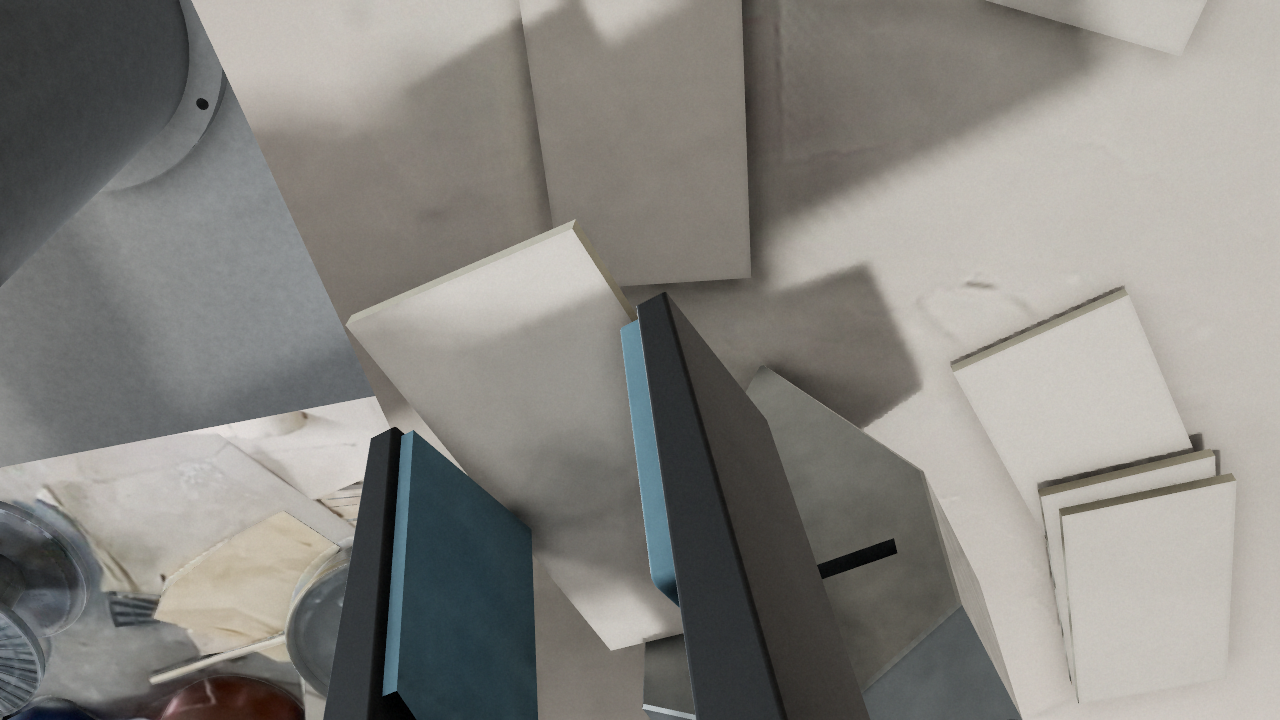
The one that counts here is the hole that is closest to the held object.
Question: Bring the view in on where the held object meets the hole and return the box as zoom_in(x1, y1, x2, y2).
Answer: zoom_in(270, 0, 990, 720)
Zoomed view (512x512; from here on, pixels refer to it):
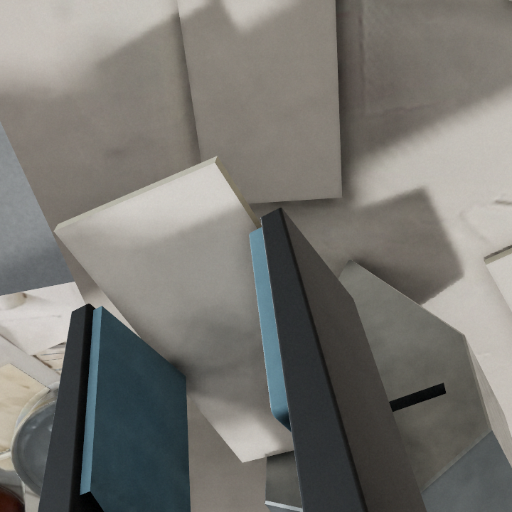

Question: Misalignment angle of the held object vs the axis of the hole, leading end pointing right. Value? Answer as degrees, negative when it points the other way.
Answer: 1

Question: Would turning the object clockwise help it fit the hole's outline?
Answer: No.

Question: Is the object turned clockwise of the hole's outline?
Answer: Yes.

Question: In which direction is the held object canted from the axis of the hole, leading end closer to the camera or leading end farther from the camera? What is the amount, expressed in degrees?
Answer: 0°

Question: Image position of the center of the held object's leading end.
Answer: x=311, y=442

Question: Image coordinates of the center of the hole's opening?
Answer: x=366, y=415

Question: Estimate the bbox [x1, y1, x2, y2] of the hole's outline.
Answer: [292, 382, 446, 446]

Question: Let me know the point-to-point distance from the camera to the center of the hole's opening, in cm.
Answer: 17.8 cm

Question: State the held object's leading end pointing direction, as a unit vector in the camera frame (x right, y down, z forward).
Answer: [0.48, 0.73, 0.48]

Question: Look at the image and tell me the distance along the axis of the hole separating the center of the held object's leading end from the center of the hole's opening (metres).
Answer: 0.0008

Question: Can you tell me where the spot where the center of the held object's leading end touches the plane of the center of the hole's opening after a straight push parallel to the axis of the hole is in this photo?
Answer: x=313, y=444
